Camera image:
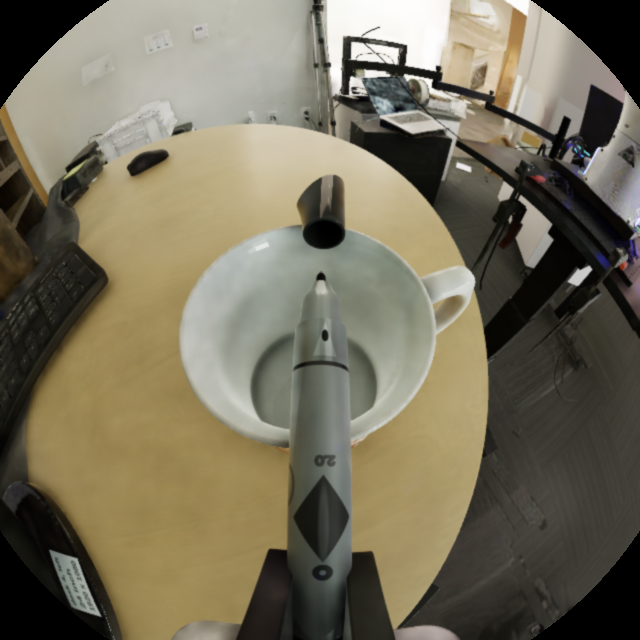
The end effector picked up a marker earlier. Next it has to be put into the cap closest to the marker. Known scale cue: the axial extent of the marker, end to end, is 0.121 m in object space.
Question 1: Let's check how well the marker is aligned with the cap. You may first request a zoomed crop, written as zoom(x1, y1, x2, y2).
zoom(250, 160, 430, 340)
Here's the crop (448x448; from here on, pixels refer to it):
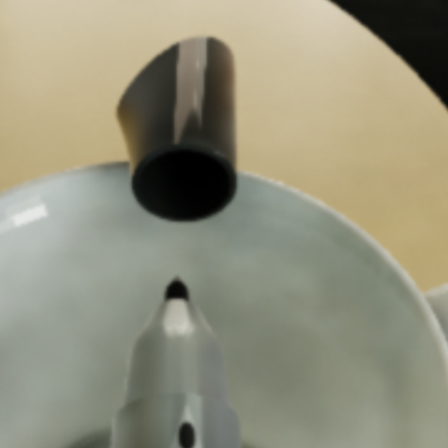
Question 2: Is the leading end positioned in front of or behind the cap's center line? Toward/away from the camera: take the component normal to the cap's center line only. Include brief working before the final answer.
Leading end at (177, 275), cap at (184, 185)
Gap along the axis ≈ 16.7 mm
Pushed straight in, it lands at (179, 196)
Its miss has a component of 11.1 px away from the viewer
Scale that way ≈ 4.88 px/mm
Offset = 11.1 / 4.88 = 2.3 mm
Answer: behind
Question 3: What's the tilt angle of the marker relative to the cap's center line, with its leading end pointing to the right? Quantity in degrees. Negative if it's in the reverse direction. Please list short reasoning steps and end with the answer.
Leading end at (177, 275)
20 mm back along its center line: (176, 397)
If it were straight, that would be at (173, 398)
The difference has a component of 3.2 px to the right
At about 8.29 px/mm, that's 3.2 / 8.29 = 0.4 mm
Its rear end leans asin(0.4 / 20) = 1° that way, so its leading end points to the left
Answer: -1
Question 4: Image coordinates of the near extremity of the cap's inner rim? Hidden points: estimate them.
(185, 149)
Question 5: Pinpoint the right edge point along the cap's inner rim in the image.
(230, 187)
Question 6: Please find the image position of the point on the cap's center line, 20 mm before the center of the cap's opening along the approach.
(182, 282)
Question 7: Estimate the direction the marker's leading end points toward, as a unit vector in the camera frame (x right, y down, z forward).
[0.01, -0.85, 0.53]
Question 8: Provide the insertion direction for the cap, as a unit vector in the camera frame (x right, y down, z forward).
[0.03, -0.85, 0.52]
